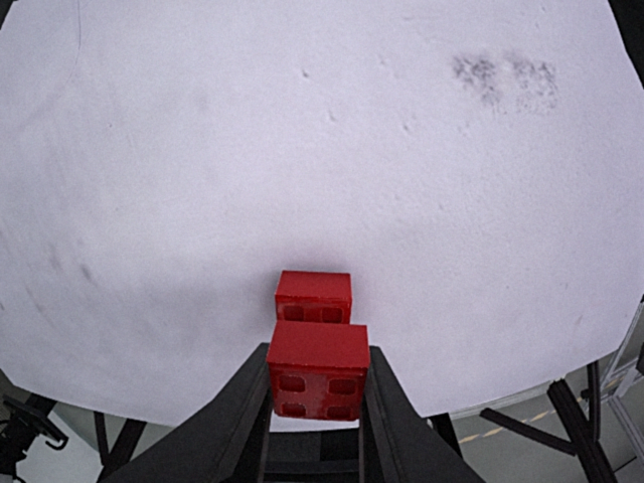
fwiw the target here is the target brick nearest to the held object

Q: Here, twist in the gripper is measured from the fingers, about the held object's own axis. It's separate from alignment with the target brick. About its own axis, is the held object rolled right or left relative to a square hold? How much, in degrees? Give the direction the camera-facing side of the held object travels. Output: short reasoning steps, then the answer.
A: Across its leading end, its midline runs from (279, 350) to (362, 354)
Square in the fingers, that would run from (278, 349) to (362, 355)
So it's rolled about 0°
Answer: 0°
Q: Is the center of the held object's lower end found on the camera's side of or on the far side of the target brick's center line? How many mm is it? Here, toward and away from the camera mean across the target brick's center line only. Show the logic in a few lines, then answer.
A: Leading end at (320, 353), target brick at (312, 328)
Gap along the axis ≈ 16.5 mm
Pushed straight on, it lands at (322, 324)
Its miss has a component of 5.6 px towards the camera
Scale that way ≈ 1.77 px/mm
Offset = 5.6 / 1.77 = 3.2 mm
Answer: 3.2 mm to the camera's side
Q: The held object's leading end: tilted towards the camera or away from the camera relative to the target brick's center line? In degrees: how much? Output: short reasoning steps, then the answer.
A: If it were straight, the held object would be seen about 47° from end-on
It's seen about 48° from end-on
Its rear end leans 48 - 47 = 1° away from the camera, so its leading end points towards the camera
Answer: 1° towards
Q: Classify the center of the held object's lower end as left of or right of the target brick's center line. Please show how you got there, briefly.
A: Leading end at (320, 353), target brick at (312, 328)
Gap along the axis ≈ 16.5 mm
Pushed straight on, it lands at (322, 324)
Its miss has a component of 9.5 px right
Scale that way ≈ 2.42 px/mm
Offset = 9.5 / 2.42 = 3.9 mm
Answer: right
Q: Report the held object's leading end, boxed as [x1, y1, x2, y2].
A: [276, 319, 367, 379]
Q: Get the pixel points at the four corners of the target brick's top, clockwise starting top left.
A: (276, 299), (349, 303), (344, 353), (280, 349)
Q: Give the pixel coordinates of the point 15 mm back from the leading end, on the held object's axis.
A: (317, 385)
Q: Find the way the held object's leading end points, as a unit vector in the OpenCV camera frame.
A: [0.06, -0.45, 0.89]
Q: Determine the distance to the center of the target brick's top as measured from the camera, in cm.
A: 12.8 cm
